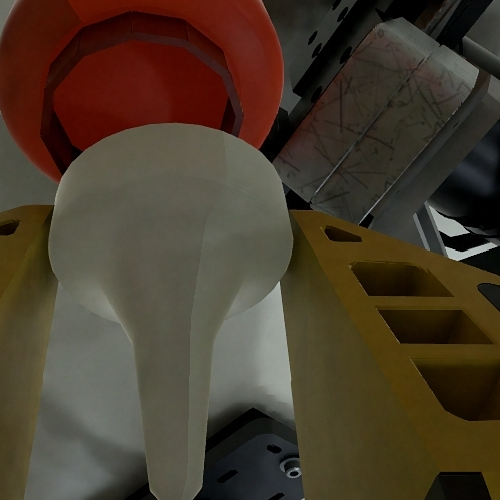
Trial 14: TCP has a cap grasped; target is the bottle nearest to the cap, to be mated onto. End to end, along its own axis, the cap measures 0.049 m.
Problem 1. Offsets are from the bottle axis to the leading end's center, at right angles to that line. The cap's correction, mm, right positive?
-4.2 mm
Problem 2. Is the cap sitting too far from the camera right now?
Yes
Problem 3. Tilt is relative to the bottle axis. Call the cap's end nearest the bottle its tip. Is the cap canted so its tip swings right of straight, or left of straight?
Right
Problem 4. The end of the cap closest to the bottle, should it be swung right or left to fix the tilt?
It should be swung left.
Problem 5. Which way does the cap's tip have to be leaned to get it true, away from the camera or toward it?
Away
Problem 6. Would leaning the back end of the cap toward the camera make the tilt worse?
No
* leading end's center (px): (171, 206)
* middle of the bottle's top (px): (143, 126)
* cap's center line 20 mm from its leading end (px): (172, 301)
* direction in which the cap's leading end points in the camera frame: [-0.05, -0.63, 0.77]
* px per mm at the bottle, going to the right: 5.9
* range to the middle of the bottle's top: 11.4 cm
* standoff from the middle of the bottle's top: 2.8 mm
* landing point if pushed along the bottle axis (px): (170, 196)
